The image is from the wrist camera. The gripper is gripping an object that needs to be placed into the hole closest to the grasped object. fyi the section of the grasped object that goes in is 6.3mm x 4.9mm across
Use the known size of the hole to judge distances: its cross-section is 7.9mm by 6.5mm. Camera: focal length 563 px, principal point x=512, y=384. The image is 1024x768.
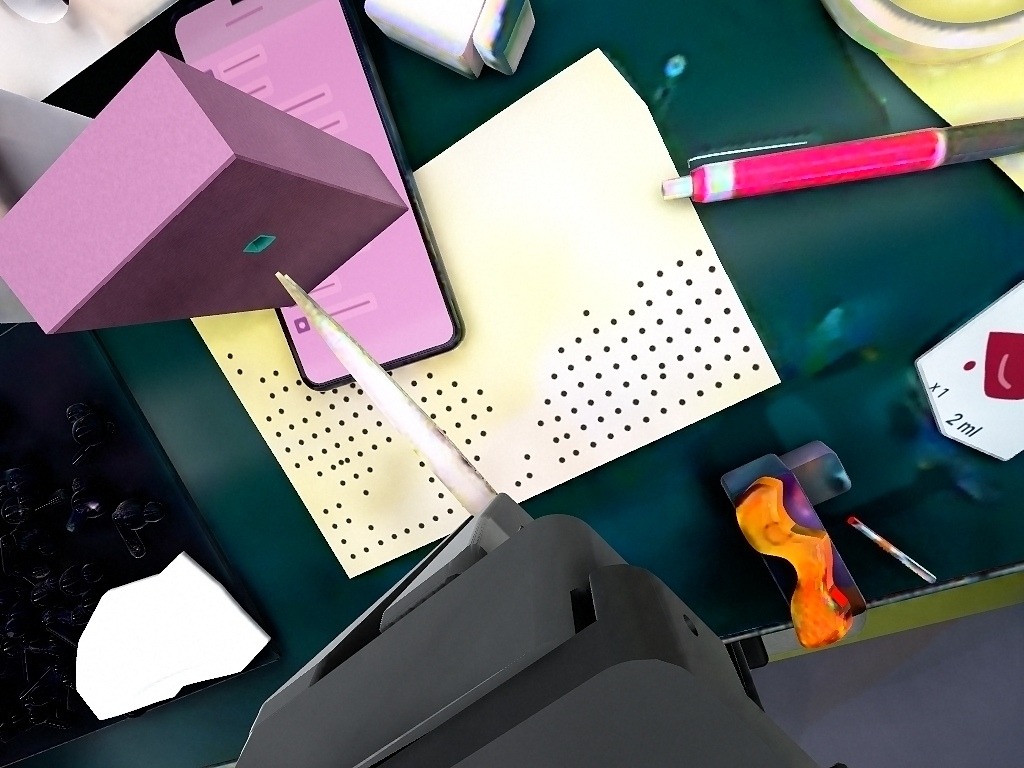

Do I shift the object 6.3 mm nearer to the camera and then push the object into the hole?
No. That move goes the wrong way. Tilt the object's back end 5° to the left, pivoting on its leading end. Turn it 12° anticlockwise, as seen from its back end. Move the object 6.3 mm further from the camera. Then slide it straight in.

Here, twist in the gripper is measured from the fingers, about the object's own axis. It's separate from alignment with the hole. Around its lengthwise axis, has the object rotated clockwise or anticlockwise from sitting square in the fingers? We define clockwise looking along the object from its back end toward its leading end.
clockwise

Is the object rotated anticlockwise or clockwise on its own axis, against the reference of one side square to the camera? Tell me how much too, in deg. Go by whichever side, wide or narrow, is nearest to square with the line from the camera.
anticlockwise, 12°

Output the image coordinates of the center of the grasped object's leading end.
x=280, y=274

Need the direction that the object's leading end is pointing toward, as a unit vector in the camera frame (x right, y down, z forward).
[-0.65, -0.76, -0.06]

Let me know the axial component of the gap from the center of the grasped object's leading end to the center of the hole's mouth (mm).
12.4 mm

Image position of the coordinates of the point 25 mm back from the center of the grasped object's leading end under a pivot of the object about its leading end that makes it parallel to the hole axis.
x=334, y=346

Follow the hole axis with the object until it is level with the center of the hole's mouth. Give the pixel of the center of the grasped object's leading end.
x=253, y=237
